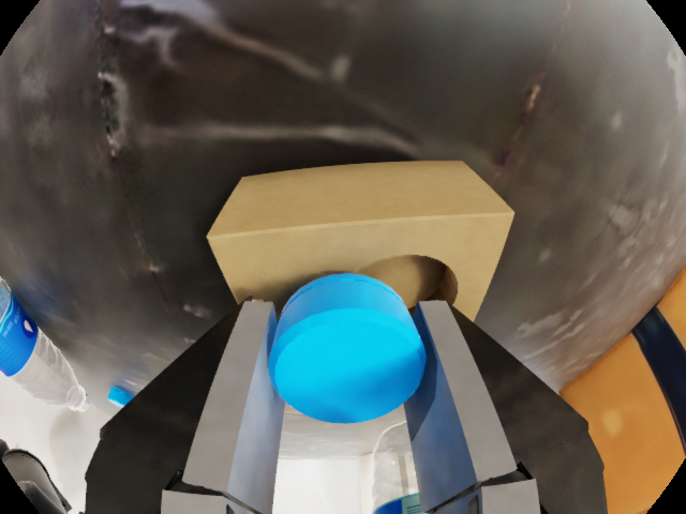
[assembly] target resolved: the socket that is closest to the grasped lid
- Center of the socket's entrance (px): [397, 303]
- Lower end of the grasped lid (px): [344, 333]
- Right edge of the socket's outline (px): [457, 292]
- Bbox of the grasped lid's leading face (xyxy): [279, 273, 409, 378]
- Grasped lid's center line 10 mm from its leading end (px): [347, 361]
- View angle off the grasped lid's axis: 35 deg
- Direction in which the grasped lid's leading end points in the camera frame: [-0.04, -0.33, 0.94]
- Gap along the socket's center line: 7.2 mm
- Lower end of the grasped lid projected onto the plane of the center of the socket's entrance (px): [343, 308]
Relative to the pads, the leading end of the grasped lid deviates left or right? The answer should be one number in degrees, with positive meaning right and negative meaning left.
-1
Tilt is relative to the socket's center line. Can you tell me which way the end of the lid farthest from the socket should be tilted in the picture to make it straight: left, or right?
Left
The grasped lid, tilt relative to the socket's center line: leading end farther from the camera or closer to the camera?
Farther
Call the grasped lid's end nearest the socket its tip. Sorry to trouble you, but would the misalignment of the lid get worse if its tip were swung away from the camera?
Yes
